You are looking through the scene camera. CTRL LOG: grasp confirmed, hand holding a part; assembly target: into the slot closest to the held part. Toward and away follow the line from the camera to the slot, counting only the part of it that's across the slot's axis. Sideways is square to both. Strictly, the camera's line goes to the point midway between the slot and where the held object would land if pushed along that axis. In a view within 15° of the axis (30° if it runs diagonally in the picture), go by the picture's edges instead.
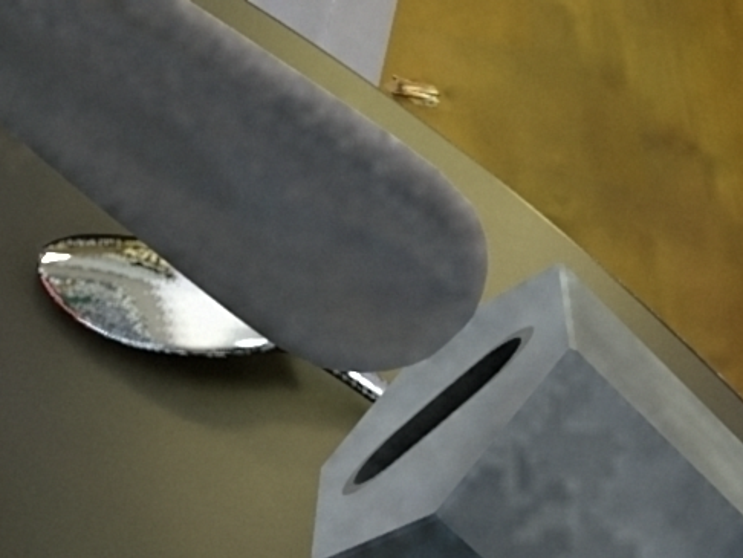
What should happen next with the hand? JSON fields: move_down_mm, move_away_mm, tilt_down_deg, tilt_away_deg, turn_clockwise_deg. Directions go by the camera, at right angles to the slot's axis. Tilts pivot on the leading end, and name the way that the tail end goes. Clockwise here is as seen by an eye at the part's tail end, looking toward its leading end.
{"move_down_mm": 6.4, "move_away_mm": 10.7, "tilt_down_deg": -7, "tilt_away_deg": 11, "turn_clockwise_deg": 0}
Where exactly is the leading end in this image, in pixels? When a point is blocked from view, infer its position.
[454, 333]
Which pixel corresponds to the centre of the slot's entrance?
[435, 412]
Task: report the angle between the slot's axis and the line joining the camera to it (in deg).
70.6 deg
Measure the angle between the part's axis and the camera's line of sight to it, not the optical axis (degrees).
61.0 deg
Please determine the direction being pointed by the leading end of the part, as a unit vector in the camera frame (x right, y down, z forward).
[0.73, 0.45, 0.52]
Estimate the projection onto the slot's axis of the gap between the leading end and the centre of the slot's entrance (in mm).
7 mm
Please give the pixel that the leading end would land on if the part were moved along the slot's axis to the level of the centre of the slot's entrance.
[512, 388]
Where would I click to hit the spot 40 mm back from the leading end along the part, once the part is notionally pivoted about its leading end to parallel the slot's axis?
[110, 3]
